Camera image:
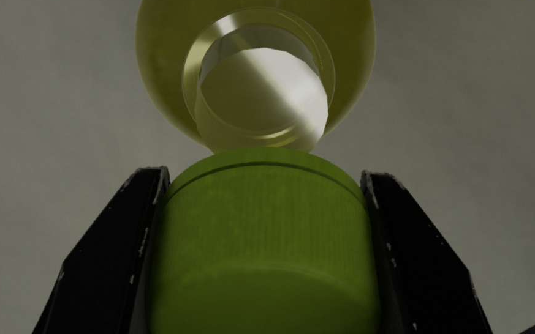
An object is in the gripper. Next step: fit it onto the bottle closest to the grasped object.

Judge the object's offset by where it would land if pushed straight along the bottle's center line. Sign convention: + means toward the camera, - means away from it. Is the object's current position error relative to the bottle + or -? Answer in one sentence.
The error is -.

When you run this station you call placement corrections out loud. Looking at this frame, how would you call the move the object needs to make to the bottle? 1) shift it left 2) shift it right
2

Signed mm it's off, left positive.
0.8 mm

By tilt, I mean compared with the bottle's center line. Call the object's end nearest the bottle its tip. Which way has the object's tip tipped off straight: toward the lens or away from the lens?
Toward the lens, by 19.3°.

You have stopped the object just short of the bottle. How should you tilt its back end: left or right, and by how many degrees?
Right, 3.1°

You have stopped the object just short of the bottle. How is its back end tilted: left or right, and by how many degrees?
Left, 3.1°

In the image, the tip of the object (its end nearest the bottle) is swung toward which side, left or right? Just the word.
right
